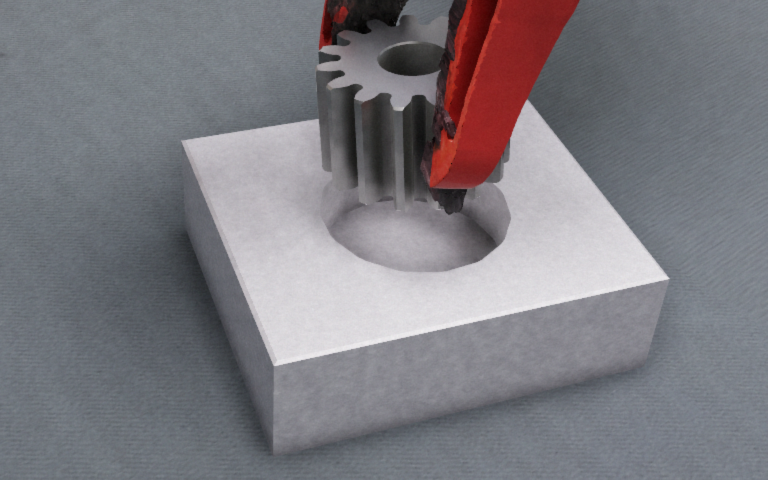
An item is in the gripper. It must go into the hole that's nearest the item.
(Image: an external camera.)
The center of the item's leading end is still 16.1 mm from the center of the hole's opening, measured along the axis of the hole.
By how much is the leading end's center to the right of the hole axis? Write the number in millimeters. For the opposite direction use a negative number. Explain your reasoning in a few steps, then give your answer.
Leading end at (415, 158), hole at (415, 208)
Gap along the axis ≈ 16.1 mm
Pushed straight in, it lands at (409, 213)
Its miss has a component of 4.9 px to the left
Scale that way ≈ 4.24 px/mm
Offset = 4.9 / 4.24 = 1.2 mm
Answer: -1.2
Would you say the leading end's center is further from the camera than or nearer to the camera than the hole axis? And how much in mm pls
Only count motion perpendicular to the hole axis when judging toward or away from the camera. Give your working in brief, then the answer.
Leading end at (415, 158), hole at (415, 208)
Gap along the axis ≈ 16.1 mm
Pushed straight in, it lands at (409, 213)
Its miss has a component of 5.6 px nearer to the camera
Scale that way ≈ 2.66 px/mm
Offset = 5.6 / 2.66 = 2.1 mm
Answer: 2.1 mm nearer
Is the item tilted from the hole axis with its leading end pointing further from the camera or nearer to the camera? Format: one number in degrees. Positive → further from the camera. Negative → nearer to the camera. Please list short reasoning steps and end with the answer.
Leading end at (415, 158)
20 mm back along its center line: (413, 81)
If it were straight, that would be at (422, 84)
The difference has a component of 3.0 px further from the camera
At about 2.53 px/mm, that's 3.0 / 2.53 = 1.2 mm
Its rear end leans asin(1.2 / 20) = 3° that way, so its leading end points nearer to the camera
Answer: -3
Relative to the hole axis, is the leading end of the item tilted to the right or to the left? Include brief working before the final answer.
Leading end at (415, 158)
20 mm back along its center line: (413, 81)
If it were straight, that would be at (422, 84)
The difference has a component of 9.1 px to the left
At about 4.61 px/mm, that's 9.1 / 4.61 = 2.0 mm
Its rear end leans asin(2.0 / 20) = 6° that way, so its leading end points to the right
Answer: Right
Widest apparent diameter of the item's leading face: 186 px
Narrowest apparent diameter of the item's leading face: 101 px
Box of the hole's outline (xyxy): [320, 151, 509, 271]
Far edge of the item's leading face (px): (420, 110)
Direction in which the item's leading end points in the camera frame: [0.03, 0.80, 0.60]
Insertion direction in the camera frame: [-0.06, 0.76, 0.65]
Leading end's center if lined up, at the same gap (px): (420, 153)
